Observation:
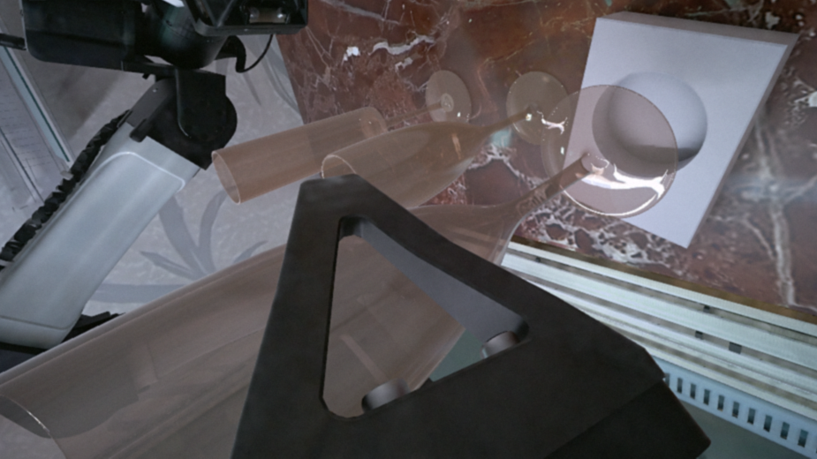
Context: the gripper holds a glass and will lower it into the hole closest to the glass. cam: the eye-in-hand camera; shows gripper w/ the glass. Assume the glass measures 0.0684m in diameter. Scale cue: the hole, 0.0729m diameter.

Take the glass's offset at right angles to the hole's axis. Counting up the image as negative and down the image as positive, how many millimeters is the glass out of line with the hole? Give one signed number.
-14.2 mm
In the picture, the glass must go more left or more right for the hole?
More left
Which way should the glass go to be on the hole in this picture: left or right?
left
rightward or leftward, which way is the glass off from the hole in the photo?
rightward
